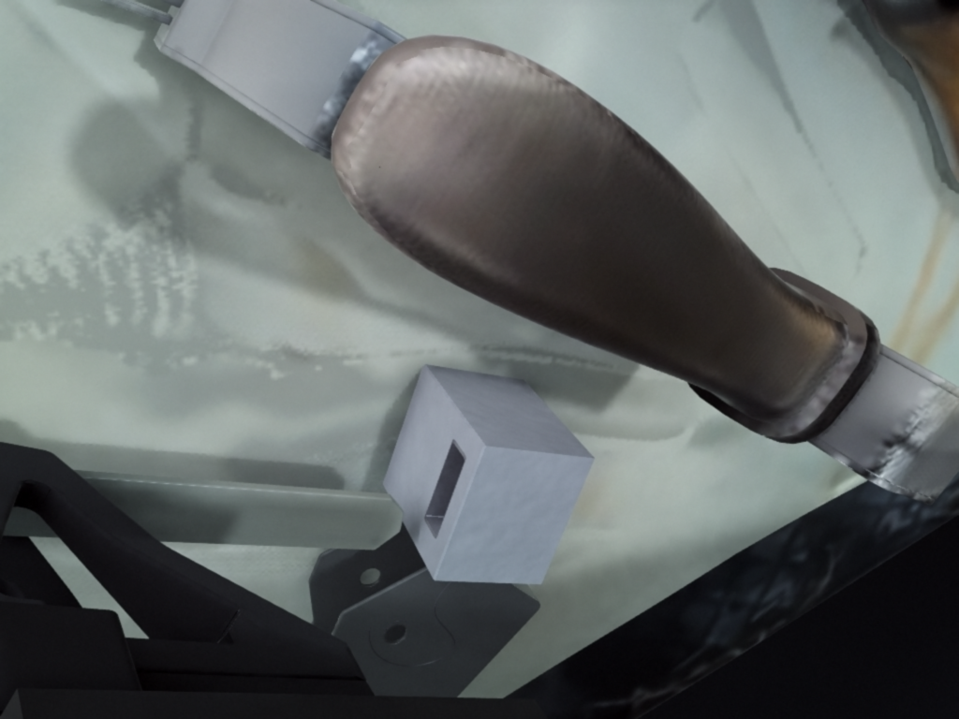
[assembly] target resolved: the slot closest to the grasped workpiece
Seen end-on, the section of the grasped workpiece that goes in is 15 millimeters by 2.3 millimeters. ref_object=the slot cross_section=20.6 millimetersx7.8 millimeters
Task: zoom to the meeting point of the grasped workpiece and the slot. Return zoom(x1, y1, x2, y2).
zoom(110, 339, 490, 719)
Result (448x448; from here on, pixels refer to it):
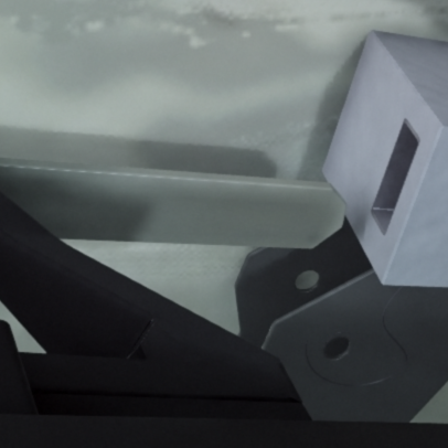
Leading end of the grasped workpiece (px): (344, 216)
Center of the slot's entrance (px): (394, 177)
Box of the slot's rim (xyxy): [372, 121, 418, 232]
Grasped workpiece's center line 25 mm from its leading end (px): (223, 208)
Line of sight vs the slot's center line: 63°
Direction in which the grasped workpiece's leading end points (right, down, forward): [0.85, 0.14, 0.50]
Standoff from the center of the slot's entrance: 0.0057 m
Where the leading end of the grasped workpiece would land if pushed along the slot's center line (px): (370, 218)
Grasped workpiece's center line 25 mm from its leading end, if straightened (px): (222, 208)

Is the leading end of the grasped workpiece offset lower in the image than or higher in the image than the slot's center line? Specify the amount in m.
Lower, 0.0083 m

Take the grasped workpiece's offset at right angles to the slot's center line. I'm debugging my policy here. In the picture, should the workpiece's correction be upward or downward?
Upward

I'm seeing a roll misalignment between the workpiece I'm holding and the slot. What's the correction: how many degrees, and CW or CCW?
4° CCW

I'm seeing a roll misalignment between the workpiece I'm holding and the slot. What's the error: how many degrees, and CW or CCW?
4° CW

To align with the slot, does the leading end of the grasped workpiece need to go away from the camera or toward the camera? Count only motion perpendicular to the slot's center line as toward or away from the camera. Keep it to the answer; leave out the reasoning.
Toward

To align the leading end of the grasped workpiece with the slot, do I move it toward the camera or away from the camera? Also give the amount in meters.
Toward, 0.0093 m

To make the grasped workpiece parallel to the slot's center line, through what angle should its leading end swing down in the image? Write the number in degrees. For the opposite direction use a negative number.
0

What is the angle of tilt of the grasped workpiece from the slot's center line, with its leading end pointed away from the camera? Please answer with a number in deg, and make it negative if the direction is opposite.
2

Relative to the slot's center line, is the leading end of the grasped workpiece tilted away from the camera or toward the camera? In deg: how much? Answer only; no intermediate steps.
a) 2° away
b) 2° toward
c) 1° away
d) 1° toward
a
